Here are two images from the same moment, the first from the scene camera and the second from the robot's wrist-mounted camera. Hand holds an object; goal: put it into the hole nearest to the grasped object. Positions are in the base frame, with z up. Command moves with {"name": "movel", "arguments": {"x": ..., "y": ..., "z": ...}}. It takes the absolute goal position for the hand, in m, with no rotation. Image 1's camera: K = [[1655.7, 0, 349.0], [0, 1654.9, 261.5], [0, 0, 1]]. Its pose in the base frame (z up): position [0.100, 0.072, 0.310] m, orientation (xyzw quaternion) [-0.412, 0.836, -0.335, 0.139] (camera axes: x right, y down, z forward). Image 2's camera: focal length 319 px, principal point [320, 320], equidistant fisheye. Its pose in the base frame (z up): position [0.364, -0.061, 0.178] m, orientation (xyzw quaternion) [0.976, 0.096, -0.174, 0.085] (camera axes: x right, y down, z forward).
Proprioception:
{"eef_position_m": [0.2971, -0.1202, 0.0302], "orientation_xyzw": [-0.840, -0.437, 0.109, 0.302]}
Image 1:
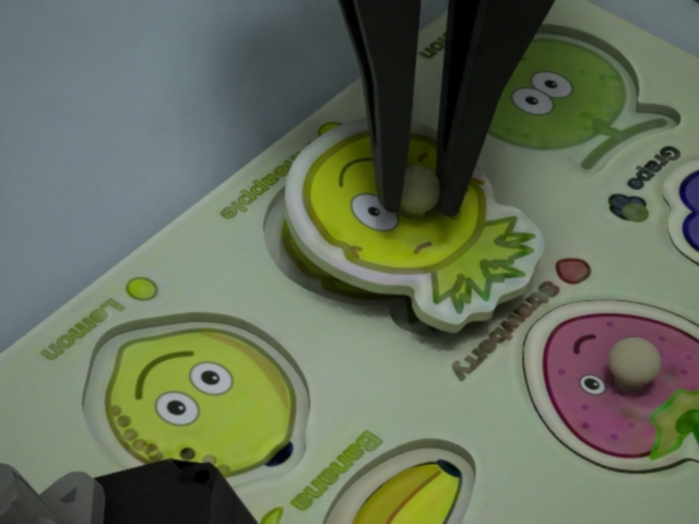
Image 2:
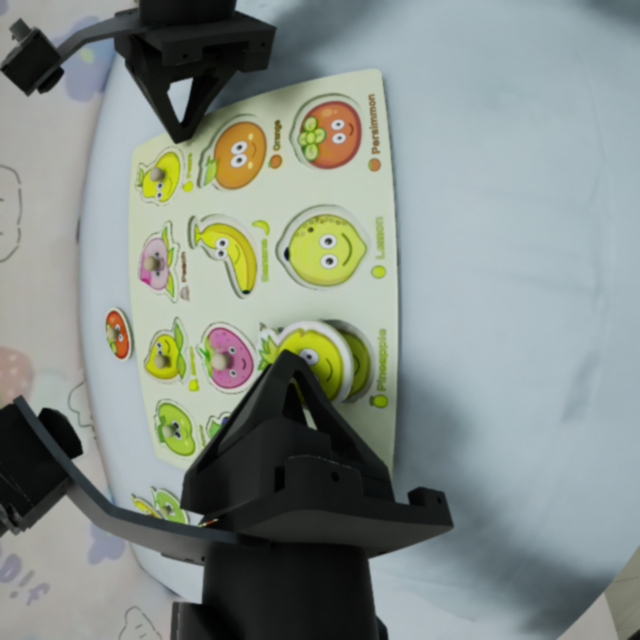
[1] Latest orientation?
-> [-0.840, -0.437, 0.109, 0.302]

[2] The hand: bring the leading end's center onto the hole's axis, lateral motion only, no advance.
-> {"name": "movel", "arguments": {"x": 0.3045, "y": -0.1205, "z": 0.0302}}
